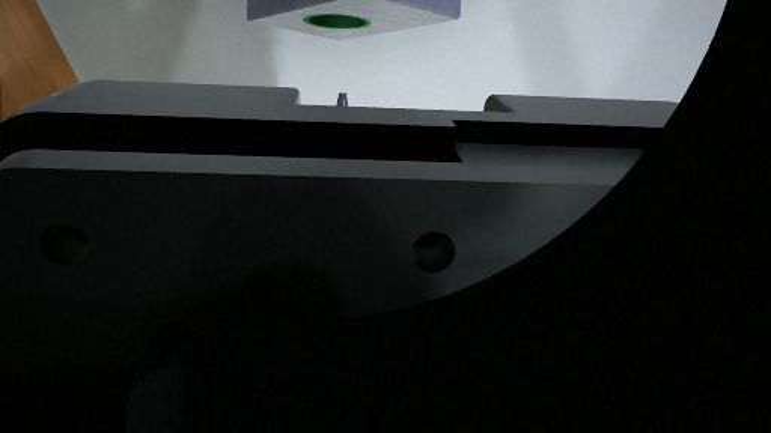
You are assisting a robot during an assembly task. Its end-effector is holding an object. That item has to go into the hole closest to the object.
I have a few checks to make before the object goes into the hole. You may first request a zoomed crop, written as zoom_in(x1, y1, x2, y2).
zoom_in(260, 0, 420, 160)
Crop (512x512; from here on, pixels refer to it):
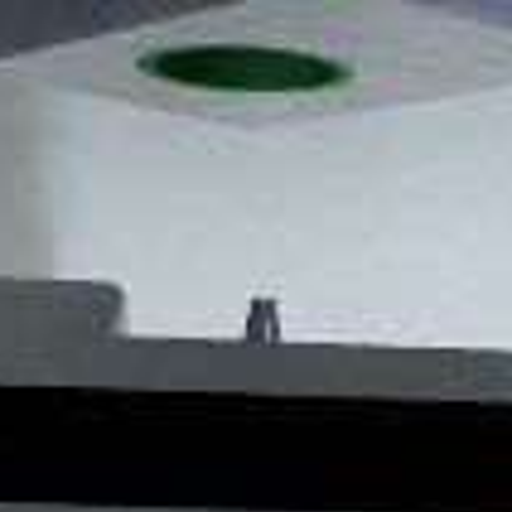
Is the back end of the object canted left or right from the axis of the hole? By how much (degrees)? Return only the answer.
1° right
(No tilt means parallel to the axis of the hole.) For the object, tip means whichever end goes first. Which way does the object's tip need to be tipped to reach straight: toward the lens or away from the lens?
Away from the lens, by 4°.
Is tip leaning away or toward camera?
toward
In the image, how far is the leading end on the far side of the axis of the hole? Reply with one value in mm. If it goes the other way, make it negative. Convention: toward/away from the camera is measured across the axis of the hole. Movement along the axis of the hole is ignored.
-2
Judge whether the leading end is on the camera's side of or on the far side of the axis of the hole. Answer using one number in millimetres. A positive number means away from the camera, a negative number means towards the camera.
-2
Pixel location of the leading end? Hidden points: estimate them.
x=263, y=299
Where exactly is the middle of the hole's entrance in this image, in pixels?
x=245, y=69
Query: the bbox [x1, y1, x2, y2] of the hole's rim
[152, 48, 337, 89]
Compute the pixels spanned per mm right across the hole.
17.1
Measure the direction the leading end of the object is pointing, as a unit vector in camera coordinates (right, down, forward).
[0.03, -1.00, -0.07]
